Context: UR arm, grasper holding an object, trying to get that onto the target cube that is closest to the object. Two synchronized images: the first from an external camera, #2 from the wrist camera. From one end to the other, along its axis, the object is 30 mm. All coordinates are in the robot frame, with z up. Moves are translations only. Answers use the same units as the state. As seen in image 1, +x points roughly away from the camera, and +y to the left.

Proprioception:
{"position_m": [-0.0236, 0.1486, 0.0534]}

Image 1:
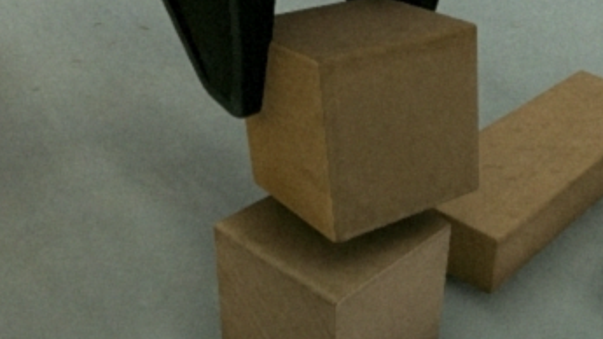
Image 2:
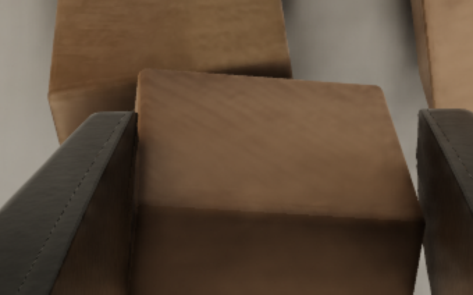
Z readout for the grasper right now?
0.0534 m
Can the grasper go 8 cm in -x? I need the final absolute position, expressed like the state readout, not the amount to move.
[-0.1036, 0.1486, 0.0534]
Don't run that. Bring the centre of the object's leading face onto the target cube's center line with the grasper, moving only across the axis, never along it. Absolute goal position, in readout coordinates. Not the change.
[-0.0299, 0.1528, 0.0534]
